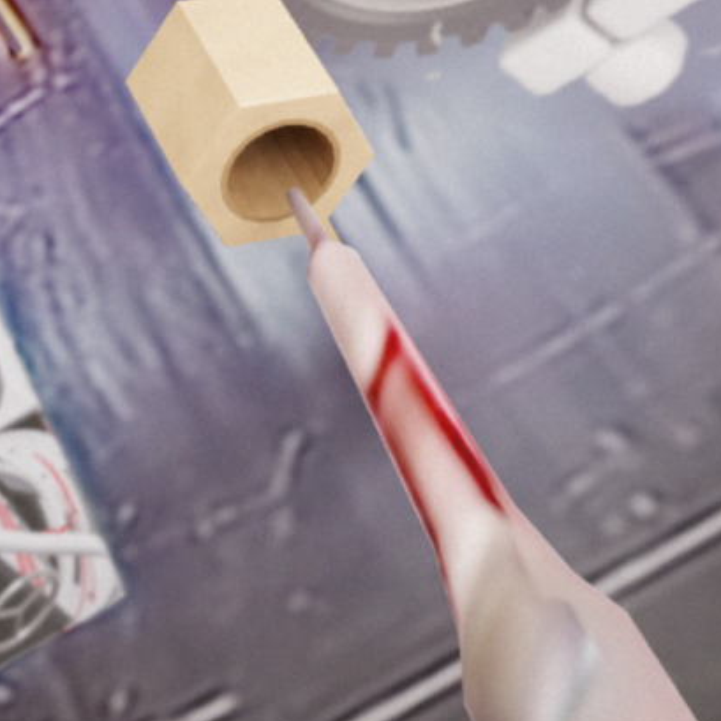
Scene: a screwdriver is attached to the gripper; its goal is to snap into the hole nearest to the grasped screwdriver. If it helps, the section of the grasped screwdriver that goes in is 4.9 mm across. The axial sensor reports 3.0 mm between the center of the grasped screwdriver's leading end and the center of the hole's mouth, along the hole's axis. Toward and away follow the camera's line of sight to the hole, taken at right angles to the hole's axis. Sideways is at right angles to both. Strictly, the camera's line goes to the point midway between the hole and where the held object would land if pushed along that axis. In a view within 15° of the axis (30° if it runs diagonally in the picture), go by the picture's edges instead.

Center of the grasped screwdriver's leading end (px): (292, 192)
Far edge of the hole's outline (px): (301, 206)
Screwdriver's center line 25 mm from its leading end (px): (388, 368)
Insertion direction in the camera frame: [-0.38, -0.71, 0.60]
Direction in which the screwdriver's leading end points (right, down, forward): [-0.33, -0.67, 0.66]
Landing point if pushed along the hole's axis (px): (280, 172)
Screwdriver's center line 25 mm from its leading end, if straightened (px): (403, 380)
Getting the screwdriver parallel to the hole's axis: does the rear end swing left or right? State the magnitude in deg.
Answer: Right, 1 degree
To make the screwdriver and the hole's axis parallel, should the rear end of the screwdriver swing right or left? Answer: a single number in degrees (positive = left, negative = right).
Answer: -1
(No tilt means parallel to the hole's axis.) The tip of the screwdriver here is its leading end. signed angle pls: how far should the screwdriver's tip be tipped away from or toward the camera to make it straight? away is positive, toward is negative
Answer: -5°
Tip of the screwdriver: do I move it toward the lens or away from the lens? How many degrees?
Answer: Toward the lens, 5°
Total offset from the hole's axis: 0 mm
